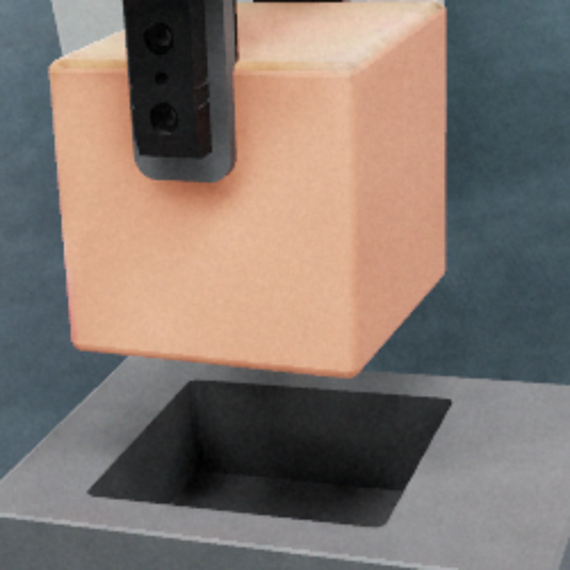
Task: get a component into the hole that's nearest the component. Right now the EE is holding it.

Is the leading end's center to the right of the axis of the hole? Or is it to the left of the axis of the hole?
Left

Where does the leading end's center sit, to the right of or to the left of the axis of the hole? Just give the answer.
Left

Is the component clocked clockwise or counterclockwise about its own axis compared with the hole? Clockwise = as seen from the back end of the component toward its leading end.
Clockwise

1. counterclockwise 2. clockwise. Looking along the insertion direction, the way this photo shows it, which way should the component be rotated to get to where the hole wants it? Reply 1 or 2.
1

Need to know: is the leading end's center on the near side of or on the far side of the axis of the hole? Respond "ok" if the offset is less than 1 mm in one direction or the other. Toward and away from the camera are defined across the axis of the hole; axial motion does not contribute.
Far side

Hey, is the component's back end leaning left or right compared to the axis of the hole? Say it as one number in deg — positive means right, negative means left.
0.5
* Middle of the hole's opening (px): x=275, y=445
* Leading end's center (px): x=263, y=313
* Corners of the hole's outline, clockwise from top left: x=190, y=378, x=454, y=399, x=382, y=529, x=83, y=495
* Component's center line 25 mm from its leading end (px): x=259, y=211
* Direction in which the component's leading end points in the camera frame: [0.10, 0.91, 0.41]
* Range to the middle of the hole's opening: 38.5 cm
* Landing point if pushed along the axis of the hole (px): x=269, y=432
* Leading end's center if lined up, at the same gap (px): x=269, y=324
